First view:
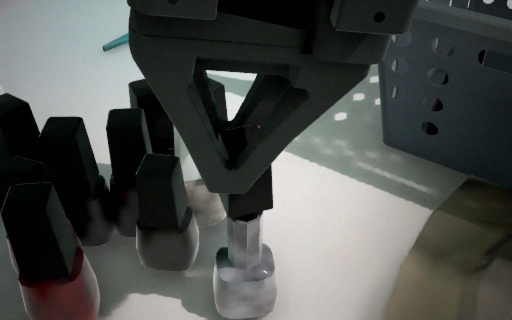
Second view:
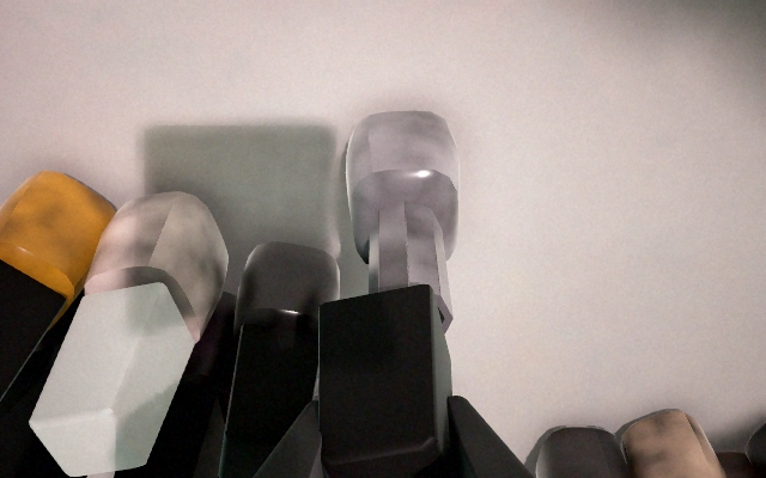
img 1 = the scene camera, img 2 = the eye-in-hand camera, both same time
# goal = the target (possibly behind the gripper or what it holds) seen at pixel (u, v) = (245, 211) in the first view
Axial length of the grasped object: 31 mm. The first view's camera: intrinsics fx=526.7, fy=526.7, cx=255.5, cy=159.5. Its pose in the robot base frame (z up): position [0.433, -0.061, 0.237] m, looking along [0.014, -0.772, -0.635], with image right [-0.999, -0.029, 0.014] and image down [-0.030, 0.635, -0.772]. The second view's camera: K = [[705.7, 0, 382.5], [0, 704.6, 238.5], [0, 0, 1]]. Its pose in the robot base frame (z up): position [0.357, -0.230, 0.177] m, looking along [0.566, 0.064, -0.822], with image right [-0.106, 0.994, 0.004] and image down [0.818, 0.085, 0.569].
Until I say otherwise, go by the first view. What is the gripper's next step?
Move the grasped object 4.2 mm to the near side. Then push it straight on.
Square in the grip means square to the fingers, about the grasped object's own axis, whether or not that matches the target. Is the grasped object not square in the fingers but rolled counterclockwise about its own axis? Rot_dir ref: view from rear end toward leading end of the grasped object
Yes
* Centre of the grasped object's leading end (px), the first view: (244, 197)
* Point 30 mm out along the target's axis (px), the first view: (245, 155)
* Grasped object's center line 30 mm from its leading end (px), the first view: (244, 140)
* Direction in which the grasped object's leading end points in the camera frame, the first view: [-0.01, 0.77, 0.64]
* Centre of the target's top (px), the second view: (410, 320)
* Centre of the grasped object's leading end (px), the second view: (386, 335)
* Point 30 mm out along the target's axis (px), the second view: (417, 459)
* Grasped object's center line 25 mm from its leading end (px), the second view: (389, 454)
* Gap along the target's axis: 4.0 mm
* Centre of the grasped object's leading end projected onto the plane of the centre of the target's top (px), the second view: (386, 320)
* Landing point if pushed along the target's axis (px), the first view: (244, 204)
